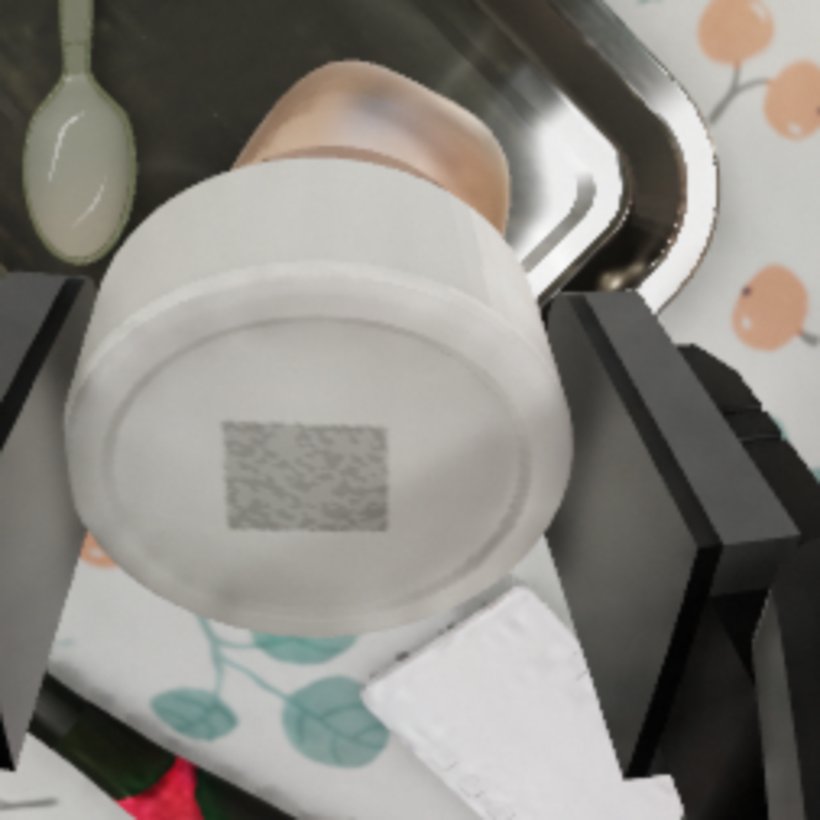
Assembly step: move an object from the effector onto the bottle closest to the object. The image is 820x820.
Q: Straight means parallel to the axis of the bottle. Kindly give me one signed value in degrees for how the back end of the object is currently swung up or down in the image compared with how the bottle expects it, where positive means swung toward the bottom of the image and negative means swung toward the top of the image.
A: +27°
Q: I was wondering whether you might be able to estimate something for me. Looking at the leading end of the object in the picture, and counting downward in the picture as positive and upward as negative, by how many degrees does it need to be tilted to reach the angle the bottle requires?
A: +27°
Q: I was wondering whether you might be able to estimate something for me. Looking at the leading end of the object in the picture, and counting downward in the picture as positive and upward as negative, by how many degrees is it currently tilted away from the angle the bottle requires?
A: -27°
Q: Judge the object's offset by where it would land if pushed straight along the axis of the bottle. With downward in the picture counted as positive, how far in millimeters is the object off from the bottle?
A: +1.6 mm
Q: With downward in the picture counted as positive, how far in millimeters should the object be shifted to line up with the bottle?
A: -1.6 mm
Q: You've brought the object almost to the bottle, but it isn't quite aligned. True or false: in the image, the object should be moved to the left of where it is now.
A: False
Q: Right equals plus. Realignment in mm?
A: 1.7 mm
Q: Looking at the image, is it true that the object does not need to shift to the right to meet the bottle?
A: No
